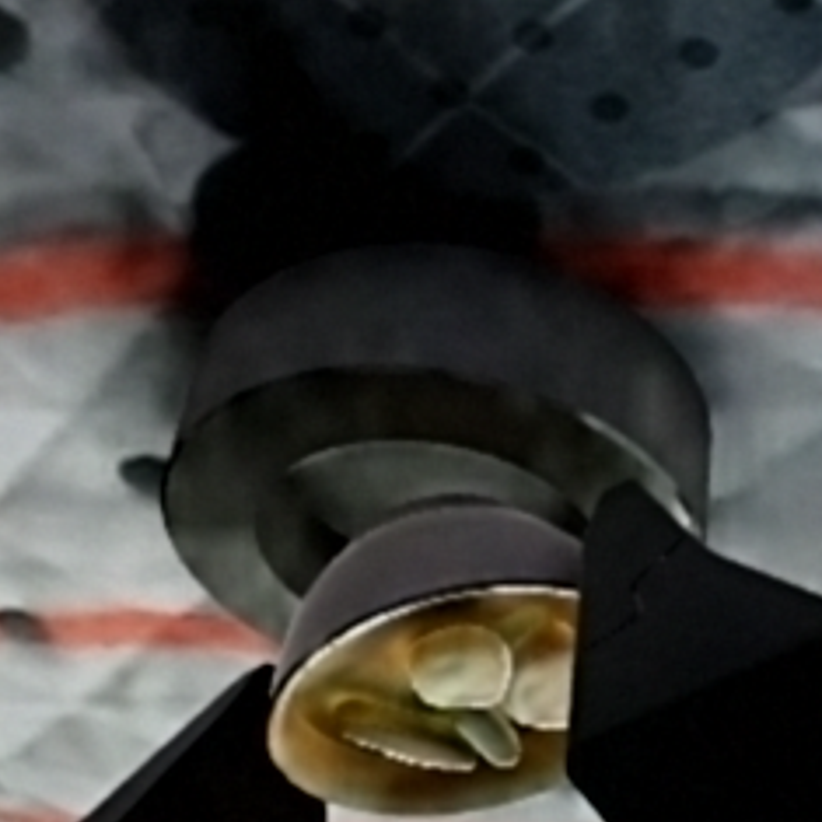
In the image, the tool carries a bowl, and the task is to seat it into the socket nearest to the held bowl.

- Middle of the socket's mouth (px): x=428, y=554
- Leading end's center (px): x=437, y=557
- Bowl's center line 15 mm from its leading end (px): x=462, y=670
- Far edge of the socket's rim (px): x=412, y=645
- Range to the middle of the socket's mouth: 18.9 cm
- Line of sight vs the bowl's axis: 53 degrees
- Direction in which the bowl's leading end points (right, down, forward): [-0.22, -0.79, 0.58]
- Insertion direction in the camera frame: [0.09, -0.82, 0.57]
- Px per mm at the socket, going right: 8.8
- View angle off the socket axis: 55 degrees
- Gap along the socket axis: 4.6 mm
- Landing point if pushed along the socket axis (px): x=443, y=524
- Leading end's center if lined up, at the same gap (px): x=422, y=587
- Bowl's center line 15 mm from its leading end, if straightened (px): x=417, y=675
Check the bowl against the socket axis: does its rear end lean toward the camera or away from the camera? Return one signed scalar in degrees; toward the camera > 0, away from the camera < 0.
5
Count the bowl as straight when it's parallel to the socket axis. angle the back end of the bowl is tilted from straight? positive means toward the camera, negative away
+5°
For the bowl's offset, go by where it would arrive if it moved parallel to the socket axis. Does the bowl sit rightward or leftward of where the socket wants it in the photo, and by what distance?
Rightward, 1.1 mm
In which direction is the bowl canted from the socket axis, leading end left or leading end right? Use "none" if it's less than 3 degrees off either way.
Left
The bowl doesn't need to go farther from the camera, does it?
Yes, it does.
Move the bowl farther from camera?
Yes
